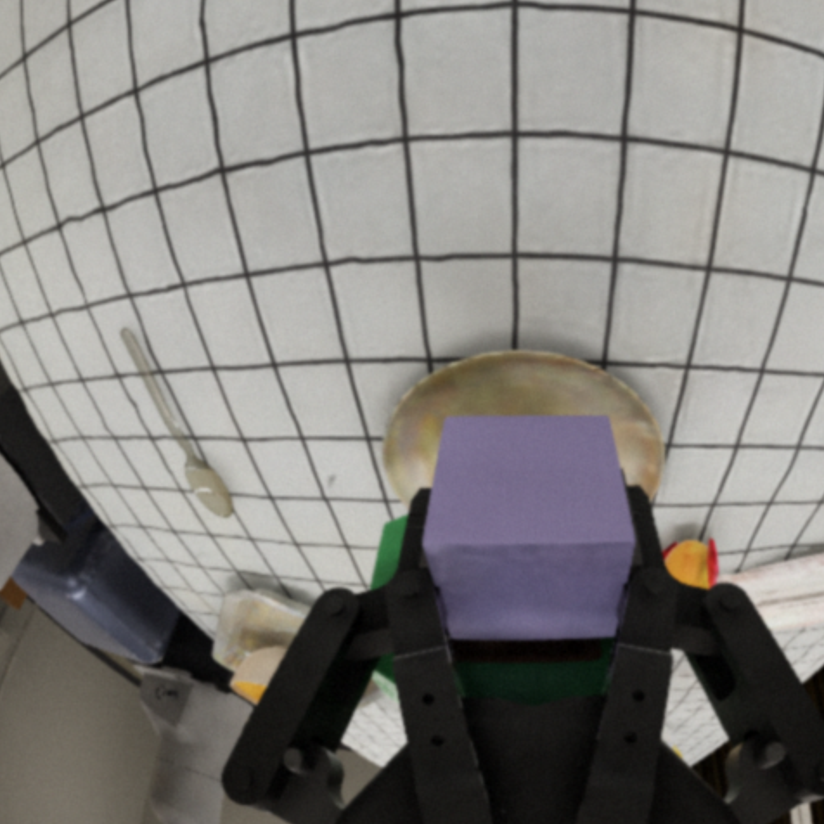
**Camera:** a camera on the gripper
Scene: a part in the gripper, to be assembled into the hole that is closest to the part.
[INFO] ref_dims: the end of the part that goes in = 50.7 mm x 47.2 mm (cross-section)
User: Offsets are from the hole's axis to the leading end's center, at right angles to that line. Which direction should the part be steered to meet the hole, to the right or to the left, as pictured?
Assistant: It should be steered to the left.

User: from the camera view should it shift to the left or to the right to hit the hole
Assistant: to the left

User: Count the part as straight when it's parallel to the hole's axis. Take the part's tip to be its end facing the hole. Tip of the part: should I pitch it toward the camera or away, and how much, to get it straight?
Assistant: Away, 1.6°

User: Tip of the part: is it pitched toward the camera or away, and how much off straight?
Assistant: Toward, 1.6°

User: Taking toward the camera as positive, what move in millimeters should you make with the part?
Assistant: 2 mm

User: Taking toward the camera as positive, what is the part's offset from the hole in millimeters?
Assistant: -2 mm

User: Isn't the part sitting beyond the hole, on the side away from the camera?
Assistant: Yes
